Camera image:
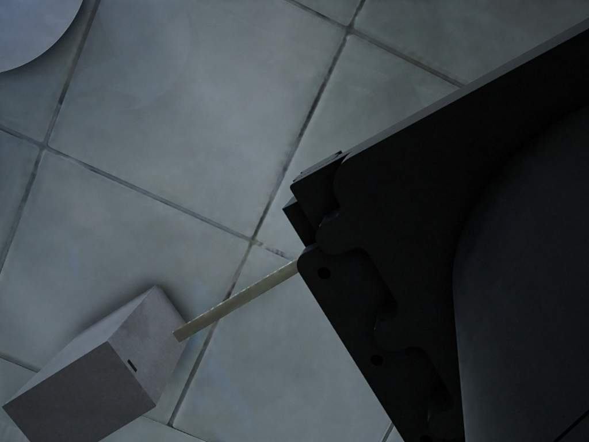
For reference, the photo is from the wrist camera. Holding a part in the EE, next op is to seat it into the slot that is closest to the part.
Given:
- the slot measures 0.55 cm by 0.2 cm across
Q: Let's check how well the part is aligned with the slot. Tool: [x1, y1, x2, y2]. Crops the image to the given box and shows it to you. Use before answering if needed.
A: [40, 230, 210, 400]
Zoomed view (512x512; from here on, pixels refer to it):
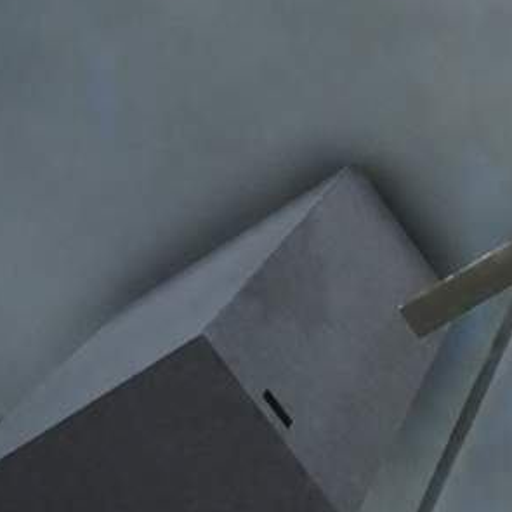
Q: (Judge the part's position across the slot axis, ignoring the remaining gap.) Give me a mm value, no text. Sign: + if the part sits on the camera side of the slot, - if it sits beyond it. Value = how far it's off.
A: -1.9
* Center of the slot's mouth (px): (277, 408)
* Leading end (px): (409, 322)
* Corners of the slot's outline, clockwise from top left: (267, 387), (292, 421), (287, 429), (261, 395)
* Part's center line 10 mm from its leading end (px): (476, 283)
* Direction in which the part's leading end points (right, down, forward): [-0.86, 0.51, 0.05]
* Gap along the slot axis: 19.7 mm
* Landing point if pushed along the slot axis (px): (282, 401)
